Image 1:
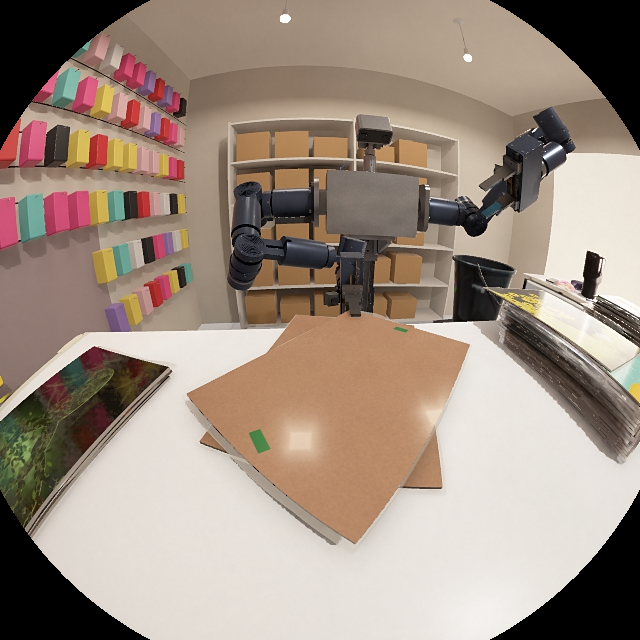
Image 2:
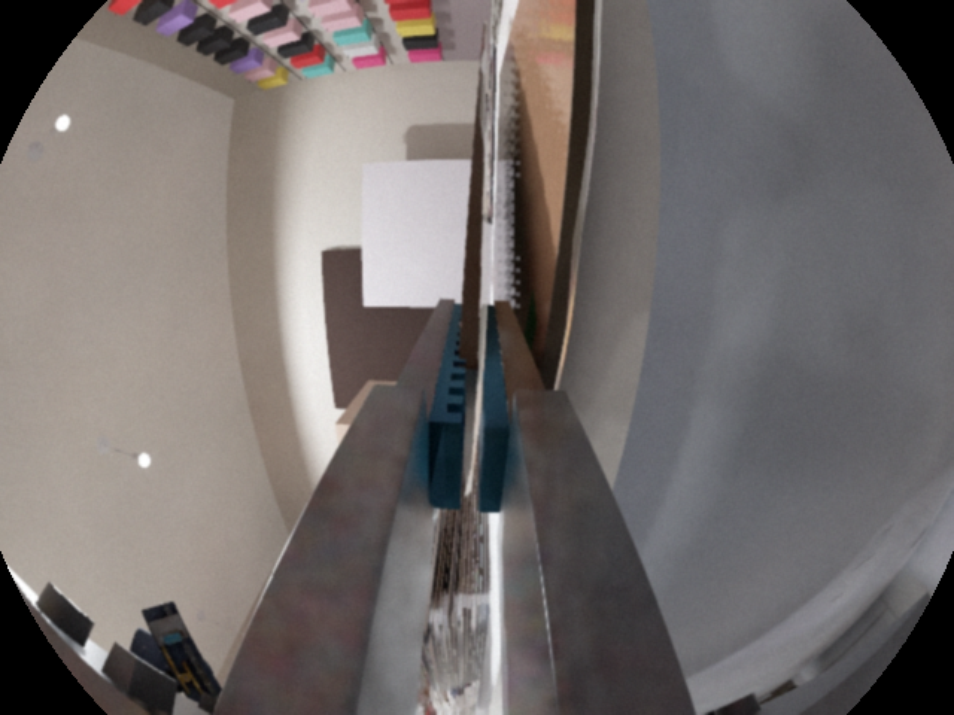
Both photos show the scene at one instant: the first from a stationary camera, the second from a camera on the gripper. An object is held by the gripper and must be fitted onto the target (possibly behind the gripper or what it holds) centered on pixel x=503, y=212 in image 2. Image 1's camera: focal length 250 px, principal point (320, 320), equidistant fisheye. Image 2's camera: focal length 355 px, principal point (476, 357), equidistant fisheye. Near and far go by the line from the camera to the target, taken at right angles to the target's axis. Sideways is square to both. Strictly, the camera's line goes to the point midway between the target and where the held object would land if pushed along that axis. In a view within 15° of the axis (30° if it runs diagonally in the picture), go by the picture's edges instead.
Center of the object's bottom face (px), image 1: (355, 371)
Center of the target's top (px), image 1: (341, 368)
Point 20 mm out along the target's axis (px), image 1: (342, 354)
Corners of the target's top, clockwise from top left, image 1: (296, 314), (414, 325), (443, 487), (198, 441)
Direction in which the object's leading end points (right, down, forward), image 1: [0.02, 0.91, 0.40]
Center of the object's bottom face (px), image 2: (481, 233)
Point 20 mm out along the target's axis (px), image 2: (466, 211)
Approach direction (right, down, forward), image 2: [1.00, 0.03, -0.01]
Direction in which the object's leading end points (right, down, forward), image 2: [1.00, 0.04, 0.01]
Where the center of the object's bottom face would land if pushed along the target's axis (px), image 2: (500, 233)
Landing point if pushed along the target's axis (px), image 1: (354, 380)

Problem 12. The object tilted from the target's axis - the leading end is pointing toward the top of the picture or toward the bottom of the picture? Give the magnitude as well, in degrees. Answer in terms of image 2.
1 degree down

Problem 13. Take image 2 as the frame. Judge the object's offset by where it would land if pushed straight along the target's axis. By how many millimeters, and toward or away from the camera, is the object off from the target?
22.5 mm away from the camera.

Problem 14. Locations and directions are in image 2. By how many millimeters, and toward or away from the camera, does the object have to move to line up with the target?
22.5 mm toward the camera.

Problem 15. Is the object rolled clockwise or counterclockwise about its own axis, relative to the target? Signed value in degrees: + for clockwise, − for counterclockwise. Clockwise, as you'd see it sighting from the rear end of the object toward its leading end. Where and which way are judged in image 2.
27

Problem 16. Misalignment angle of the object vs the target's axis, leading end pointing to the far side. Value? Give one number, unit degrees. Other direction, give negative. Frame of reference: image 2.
1

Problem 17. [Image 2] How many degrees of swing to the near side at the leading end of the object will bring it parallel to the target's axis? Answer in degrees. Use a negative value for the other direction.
1

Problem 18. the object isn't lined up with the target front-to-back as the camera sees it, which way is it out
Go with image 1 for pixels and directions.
forward, toward the camera

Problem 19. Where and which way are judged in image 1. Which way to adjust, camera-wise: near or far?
Far.
